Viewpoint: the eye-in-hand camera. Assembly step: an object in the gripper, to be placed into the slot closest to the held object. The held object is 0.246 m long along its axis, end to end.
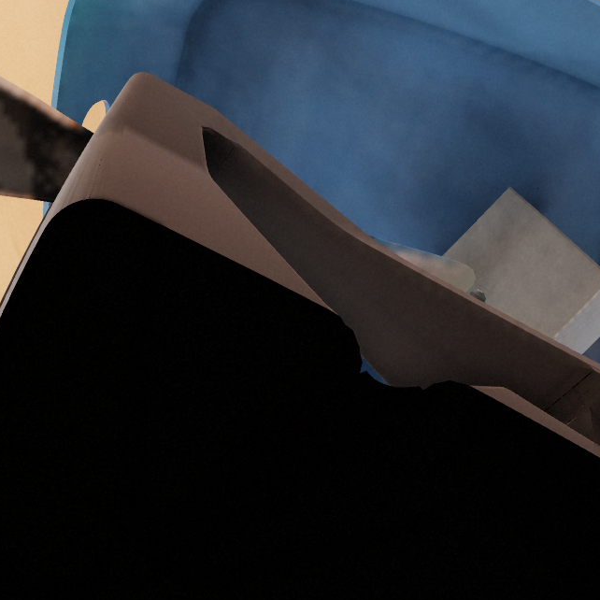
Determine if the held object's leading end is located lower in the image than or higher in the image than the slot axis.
higher
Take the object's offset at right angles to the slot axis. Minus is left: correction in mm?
-4.4 mm
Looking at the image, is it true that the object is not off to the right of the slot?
No
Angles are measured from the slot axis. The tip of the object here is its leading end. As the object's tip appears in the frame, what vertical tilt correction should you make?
Tip tilted down
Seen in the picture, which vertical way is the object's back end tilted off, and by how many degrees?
Down, 9°
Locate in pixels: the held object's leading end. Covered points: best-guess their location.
(463, 288)
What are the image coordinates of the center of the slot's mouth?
(464, 310)
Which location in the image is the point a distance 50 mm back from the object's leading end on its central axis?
(376, 263)
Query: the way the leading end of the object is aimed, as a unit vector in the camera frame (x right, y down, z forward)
[0.53, 0.24, 0.82]
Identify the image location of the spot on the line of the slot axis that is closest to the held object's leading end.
(451, 302)
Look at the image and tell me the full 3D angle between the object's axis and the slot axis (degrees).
9 deg
